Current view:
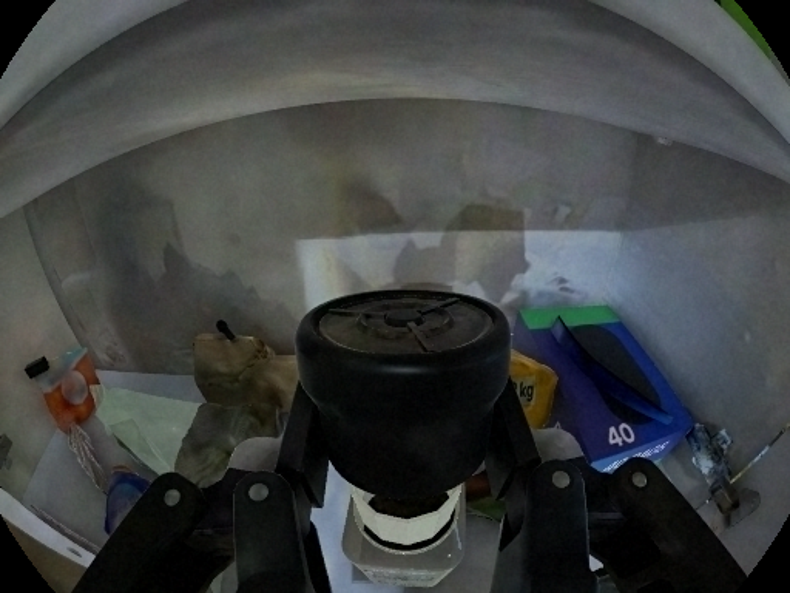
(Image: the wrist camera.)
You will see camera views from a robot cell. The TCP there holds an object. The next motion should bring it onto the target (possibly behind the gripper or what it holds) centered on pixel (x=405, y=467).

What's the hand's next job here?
Tilt the object's back end 17 degrees towards the camera, pivoting on its leading end. Move the object 0.8 mm away from the camera. Then guide it straight on.
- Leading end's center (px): (407, 438)
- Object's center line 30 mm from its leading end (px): (405, 346)
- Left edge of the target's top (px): (346, 466)
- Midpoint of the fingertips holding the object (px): (403, 379)
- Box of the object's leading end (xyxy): [326, 395, 487, 500]
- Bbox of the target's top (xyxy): [346, 421, 464, 521]
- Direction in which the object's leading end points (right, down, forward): [0.03, 0.96, 0.26]
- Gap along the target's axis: 21.7 mm
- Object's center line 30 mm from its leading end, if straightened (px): (407, 367)
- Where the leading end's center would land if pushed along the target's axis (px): (407, 470)
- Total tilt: 17 degrees
